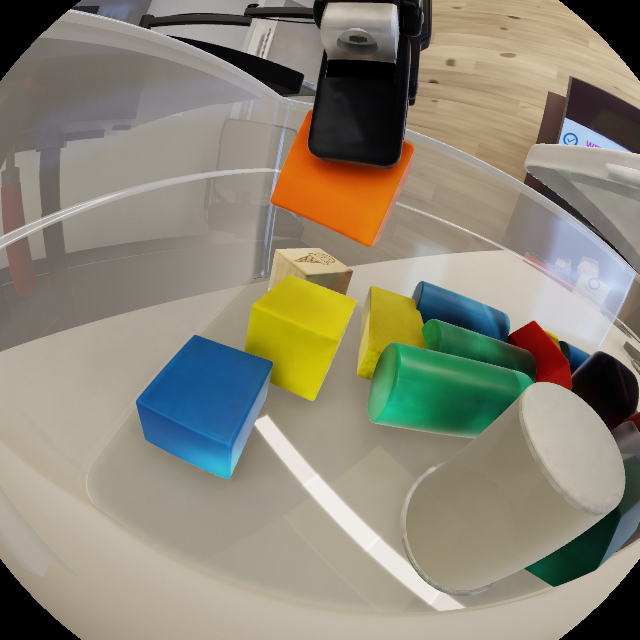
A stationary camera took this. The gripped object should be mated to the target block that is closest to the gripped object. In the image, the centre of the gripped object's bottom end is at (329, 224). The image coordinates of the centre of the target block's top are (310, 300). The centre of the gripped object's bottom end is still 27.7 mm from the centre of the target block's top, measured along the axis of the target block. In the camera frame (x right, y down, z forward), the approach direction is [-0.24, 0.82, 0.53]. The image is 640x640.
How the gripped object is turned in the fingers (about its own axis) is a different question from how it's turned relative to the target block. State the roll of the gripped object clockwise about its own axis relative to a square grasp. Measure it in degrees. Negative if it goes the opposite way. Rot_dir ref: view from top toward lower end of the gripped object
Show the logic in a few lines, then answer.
Across its lower end, its midline runs from (287, 205) to (374, 245)
Square in the fingers, that would run from (287, 205) to (374, 245)
So it's rolled about 0°
Answer: 0

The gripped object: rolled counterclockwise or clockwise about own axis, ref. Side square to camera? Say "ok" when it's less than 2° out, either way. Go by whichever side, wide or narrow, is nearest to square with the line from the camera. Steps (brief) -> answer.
Across its lower end, its midline runs from (287, 205) to (374, 245)
Square to the camera, that would run from (284, 205) to (374, 244)
So it's rolled about 13° clockwise
Answer: Clockwise

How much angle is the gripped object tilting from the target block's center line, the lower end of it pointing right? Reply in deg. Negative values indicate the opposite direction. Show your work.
Lower end at (329, 224)
10 mm back along its center line: (343, 195)
If it were straight, that would be at (338, 193)
The difference has a component of 5.3 px right
At about 3.36 px/mm, that's 5.3 / 3.36 = 1.6 mm
Its top leans asin(1.6 / 10) = 9° that way, so its lower end points left
Answer: -9

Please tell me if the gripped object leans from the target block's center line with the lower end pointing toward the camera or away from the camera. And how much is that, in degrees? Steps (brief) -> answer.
If it were straight, the gripped object would be seen about 78° from end-on
It's seen about 85° from end-on
Its top leans 85 - 78 = 7° away from the camera, so its lower end points toward the camera
Answer: Toward, 7°

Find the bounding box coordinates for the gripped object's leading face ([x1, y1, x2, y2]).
[267, 202, 377, 248]

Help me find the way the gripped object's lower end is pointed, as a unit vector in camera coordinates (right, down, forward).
[-0.40, 0.83, 0.40]

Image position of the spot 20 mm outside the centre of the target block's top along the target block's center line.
(323, 247)

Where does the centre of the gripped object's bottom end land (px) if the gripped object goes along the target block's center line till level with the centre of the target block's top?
(309, 300)
